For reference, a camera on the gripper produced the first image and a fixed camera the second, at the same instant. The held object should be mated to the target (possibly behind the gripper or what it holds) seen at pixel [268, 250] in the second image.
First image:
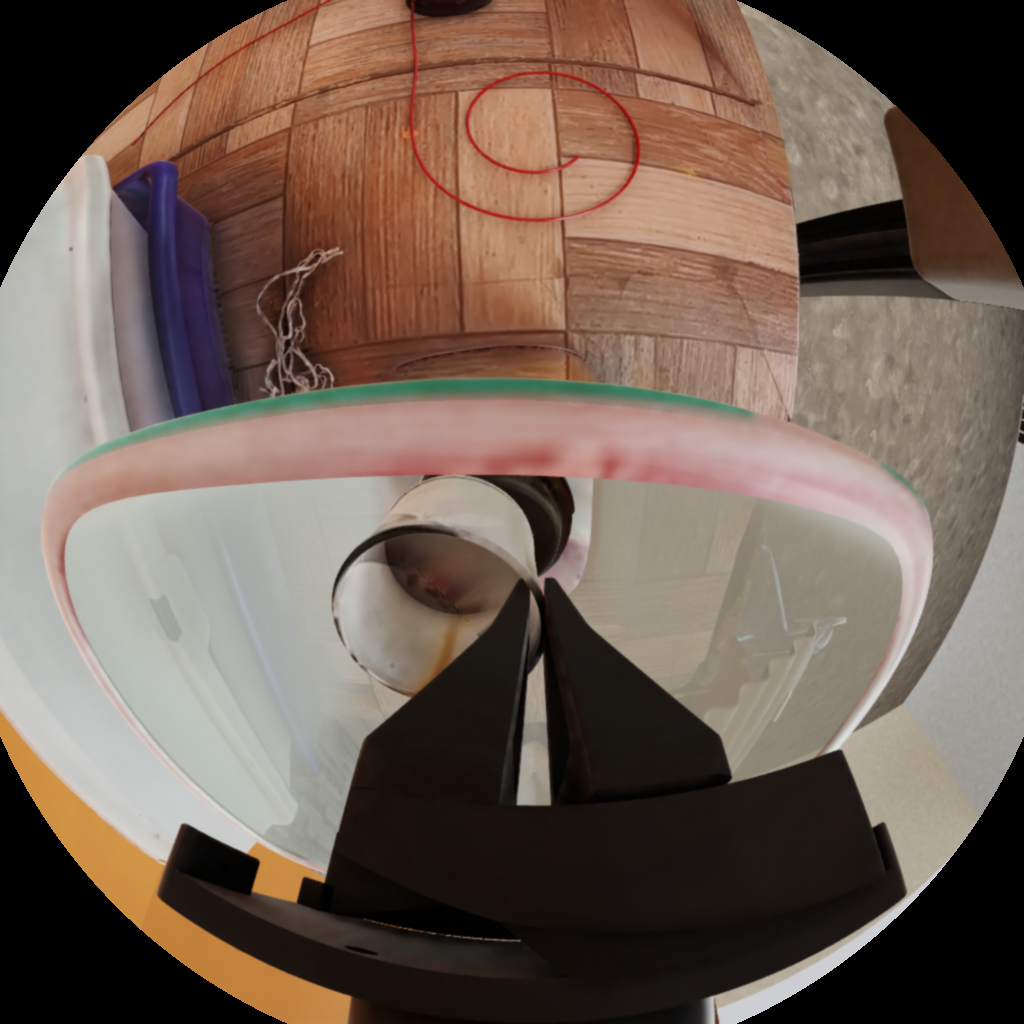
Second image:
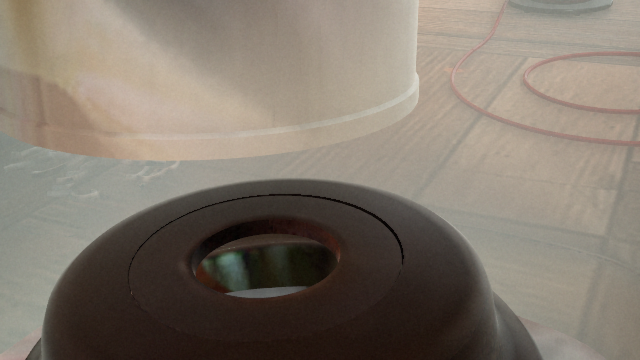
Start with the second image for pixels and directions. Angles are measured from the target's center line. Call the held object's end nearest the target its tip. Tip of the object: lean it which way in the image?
Right
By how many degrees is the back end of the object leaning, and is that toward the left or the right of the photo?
3°, toward the right.
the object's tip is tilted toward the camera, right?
yes
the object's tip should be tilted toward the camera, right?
no
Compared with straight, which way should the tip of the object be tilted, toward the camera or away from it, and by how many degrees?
Away from the camera, 4°
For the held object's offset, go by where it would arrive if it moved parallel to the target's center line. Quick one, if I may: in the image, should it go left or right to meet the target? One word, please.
right
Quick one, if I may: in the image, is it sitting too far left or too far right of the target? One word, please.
left
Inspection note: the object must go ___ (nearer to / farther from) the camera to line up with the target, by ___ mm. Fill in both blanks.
Nearer to, 14.4 mm
